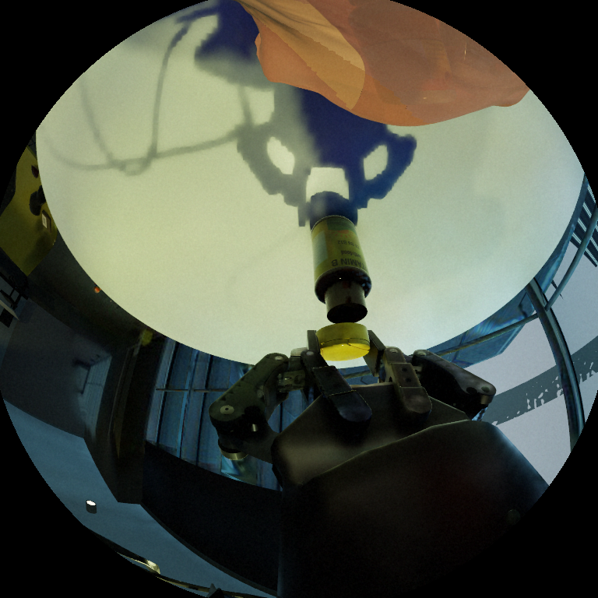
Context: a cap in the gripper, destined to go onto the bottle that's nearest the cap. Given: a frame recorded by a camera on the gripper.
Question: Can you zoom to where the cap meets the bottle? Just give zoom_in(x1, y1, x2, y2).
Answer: zoom_in(280, 280, 380, 380)
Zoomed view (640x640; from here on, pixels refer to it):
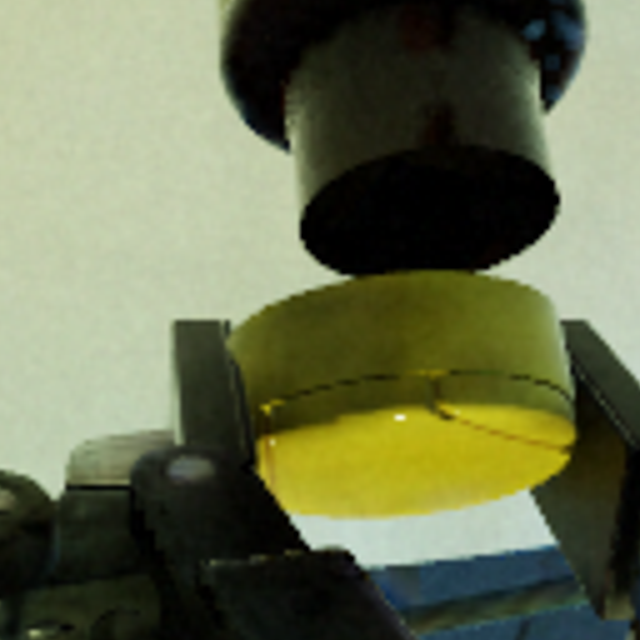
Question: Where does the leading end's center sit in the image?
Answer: (393,340)
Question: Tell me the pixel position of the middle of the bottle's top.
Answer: (429,220)
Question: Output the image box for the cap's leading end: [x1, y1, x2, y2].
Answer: [226, 271, 558, 396]
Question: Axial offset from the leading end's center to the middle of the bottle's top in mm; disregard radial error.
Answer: 14.7 mm
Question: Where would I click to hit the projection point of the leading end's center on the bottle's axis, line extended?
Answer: (444,328)
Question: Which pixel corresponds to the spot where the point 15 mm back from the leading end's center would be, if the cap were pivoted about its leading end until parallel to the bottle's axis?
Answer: (405,459)
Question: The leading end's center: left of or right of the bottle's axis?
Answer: left
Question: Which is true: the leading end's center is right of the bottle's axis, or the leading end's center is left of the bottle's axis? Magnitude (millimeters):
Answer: left, 6.1 mm
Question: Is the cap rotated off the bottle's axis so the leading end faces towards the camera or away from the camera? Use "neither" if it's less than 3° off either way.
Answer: towards
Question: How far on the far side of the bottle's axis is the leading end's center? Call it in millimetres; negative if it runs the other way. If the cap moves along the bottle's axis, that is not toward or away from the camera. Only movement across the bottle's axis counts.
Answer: 1.5
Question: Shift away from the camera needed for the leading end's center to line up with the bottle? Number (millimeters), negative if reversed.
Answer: -1.5
